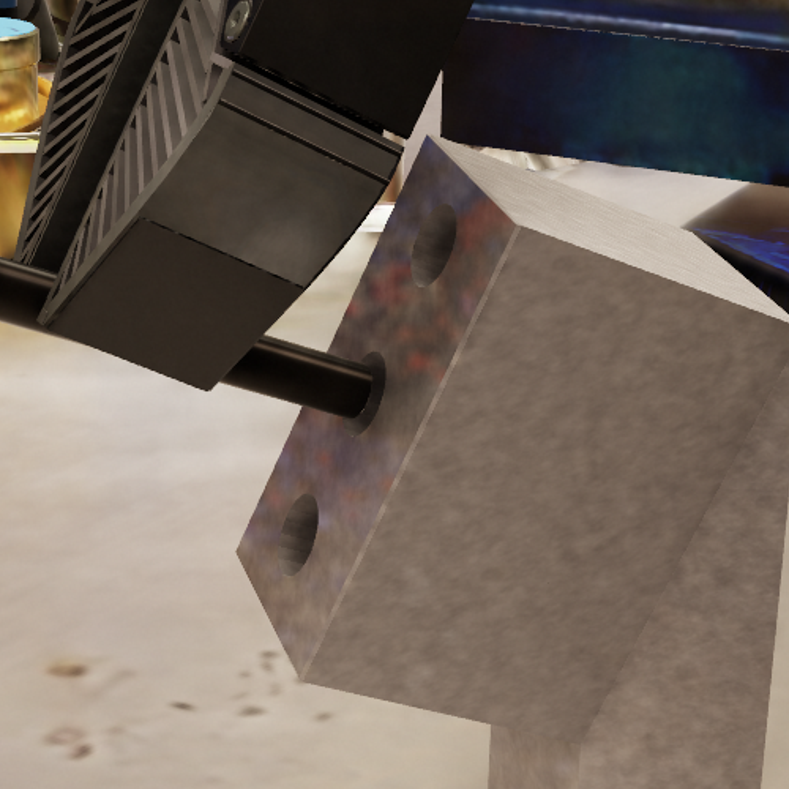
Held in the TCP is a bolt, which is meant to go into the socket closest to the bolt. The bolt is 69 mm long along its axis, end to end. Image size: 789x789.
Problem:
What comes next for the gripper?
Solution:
Tilt the bolt's tail end 4.2° away from the camera, pivoting on its leading end. Then guide it straight in.

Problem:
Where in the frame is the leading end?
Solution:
[359, 392]

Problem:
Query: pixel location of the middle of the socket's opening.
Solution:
[363, 393]

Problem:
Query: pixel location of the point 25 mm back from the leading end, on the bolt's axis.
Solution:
[212, 350]

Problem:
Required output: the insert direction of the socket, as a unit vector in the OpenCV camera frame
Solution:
[0.85, 0.24, 0.47]

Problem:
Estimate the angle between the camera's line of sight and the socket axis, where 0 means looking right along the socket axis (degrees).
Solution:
64.7

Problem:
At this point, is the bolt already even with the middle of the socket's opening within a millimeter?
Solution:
Yes

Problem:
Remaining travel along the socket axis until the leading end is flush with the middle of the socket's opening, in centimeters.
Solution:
0.1 cm

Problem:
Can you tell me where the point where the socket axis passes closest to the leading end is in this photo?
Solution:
[359, 392]

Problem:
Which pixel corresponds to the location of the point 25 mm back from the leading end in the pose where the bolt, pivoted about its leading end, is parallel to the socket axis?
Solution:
[208, 346]

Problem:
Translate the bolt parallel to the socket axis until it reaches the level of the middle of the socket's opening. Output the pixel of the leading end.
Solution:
[363, 393]

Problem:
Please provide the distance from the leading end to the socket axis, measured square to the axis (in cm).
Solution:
0.0
